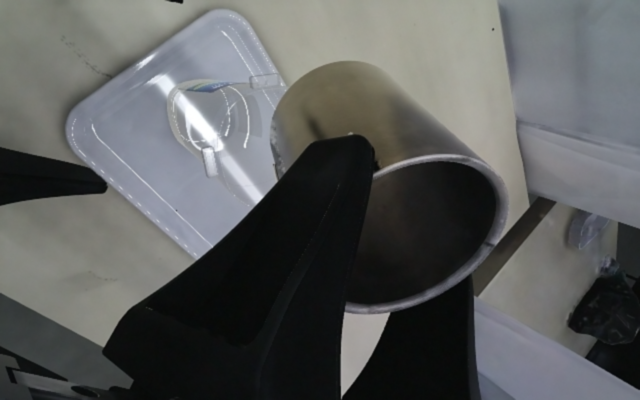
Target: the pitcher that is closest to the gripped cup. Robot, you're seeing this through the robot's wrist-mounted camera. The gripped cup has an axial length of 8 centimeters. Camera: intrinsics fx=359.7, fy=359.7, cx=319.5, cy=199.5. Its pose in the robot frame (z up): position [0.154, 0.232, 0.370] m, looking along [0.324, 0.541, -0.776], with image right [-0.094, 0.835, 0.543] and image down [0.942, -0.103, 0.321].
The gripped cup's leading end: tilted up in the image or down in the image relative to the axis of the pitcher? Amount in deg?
up, 22 deg
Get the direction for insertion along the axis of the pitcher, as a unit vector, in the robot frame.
[0.00, 0.00, -1.00]
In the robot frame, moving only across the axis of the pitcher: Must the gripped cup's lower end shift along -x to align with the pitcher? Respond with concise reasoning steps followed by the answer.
Move down in the image ≈ 20.7 mm, along [0.95, -0.32, 0.00]
Move farther from the camera ≈ 3.4 mm, along [0.32, 0.95, 0.00]
x: 20.7 × 0.95 + 3.4 × 0.32 = 20.8 mm
Answer: no
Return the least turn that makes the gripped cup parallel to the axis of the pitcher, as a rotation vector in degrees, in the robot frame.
[-16, -18, 0]
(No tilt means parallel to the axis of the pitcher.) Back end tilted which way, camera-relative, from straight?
Toward the camera.
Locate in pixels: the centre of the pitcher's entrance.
[280, 150]
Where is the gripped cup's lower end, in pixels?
[340, 132]
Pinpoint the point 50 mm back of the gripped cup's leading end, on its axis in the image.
[375, 193]
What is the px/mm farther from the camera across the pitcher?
1.4
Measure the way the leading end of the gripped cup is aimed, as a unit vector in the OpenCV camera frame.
[-0.23, -0.61, 0.76]
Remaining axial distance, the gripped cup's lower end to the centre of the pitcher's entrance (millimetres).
55.4 mm
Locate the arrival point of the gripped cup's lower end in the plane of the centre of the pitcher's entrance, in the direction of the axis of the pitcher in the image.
[287, 116]
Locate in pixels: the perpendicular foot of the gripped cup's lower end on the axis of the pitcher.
[330, 173]
